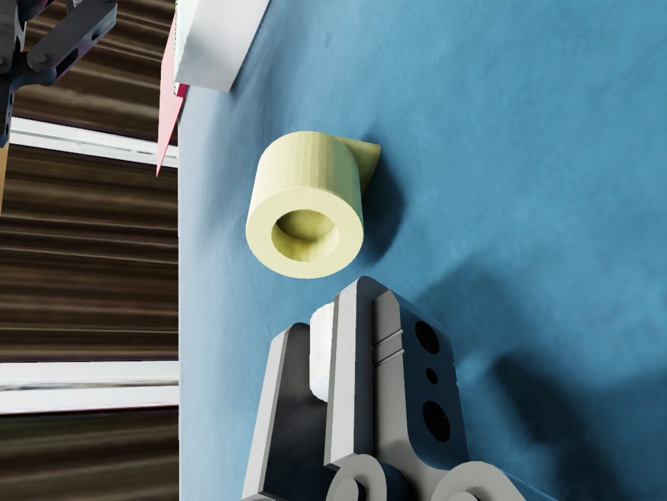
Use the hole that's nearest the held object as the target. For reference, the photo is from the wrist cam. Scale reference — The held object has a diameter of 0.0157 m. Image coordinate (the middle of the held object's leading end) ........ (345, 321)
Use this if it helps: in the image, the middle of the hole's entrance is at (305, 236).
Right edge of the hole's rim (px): (339, 237)
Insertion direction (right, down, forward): [-0.01, -0.65, 0.76]
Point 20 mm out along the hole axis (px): (302, 287)
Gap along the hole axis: 33.3 mm
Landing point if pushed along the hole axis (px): (341, 228)
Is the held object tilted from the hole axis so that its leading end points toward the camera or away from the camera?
Toward
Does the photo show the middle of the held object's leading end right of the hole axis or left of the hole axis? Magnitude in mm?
10.2 mm right
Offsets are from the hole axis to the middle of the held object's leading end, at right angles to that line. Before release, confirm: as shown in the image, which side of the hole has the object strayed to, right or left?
Right
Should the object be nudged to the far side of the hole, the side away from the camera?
Yes
